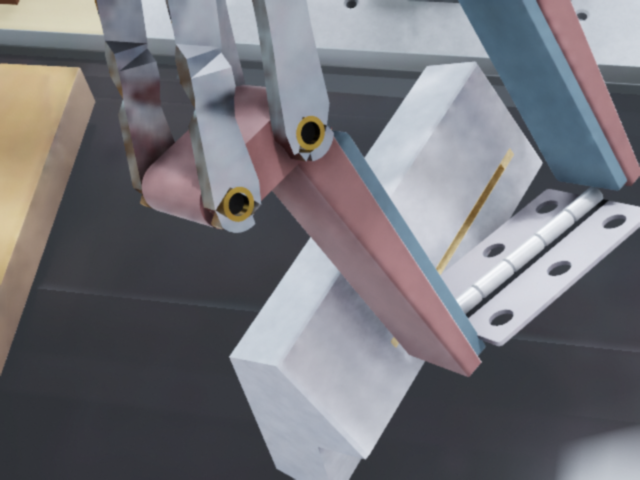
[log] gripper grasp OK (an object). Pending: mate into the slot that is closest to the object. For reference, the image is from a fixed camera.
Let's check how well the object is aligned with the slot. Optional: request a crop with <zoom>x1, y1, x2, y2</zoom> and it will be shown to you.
<zoom>330, 130, 640, 440</zoom>
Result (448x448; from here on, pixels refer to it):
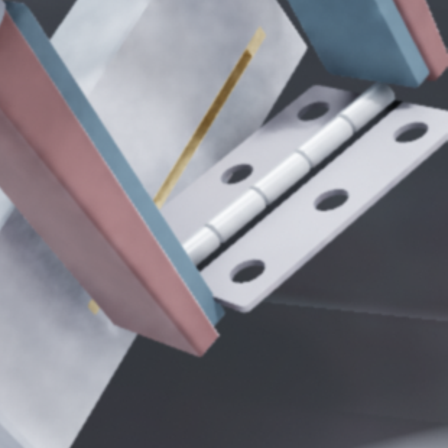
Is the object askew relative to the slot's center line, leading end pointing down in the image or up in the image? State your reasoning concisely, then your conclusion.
Leading end at (212, 169)
30 mm back along its center line: (346, 206)
If it were straight, that would be at (367, 179)
The difference has a component of 28.2 px down in the image
At about 6.82 px/mm, that's 28.2 / 6.82 = 4.1 mm
Its back end leans asin(4.1 / 30) = 8° that way, so its leading end points up in the image
Final answer: Up
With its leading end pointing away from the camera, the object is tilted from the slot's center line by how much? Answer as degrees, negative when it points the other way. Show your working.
Leading end at (212, 169)
30 mm back along its center line: (346, 206)
If it were straight, that would be at (367, 179)
The difference has a component of 16.1 px towards the camera
At about 4.14 px/mm, that's 16.1 / 4.14 = 3.9 mm
Its back end leans asin(3.9 / 30) = 7° that way, so its leading end points away from the camera
Final answer: 7
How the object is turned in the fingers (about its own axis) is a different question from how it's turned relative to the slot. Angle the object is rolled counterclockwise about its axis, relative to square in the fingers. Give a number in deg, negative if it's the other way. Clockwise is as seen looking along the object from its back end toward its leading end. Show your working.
Across its leading end, its midline runs from (103, 258) to (315, 87)
Square in the fingers, that would run from (113, 276) to (306, 68)
So it's rolled about 9° clockwise
Final answer: -9
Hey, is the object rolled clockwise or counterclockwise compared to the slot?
Clockwise
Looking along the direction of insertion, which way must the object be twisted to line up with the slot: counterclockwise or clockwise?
counterclockwise
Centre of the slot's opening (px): (180, 164)
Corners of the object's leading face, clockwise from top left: (102, 255), (314, 84), (316, 90), (104, 261)
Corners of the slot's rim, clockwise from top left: (246, 48), (252, 56), (110, 288), (104, 280)
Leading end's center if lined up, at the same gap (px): (211, 166)
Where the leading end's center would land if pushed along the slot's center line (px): (182, 168)
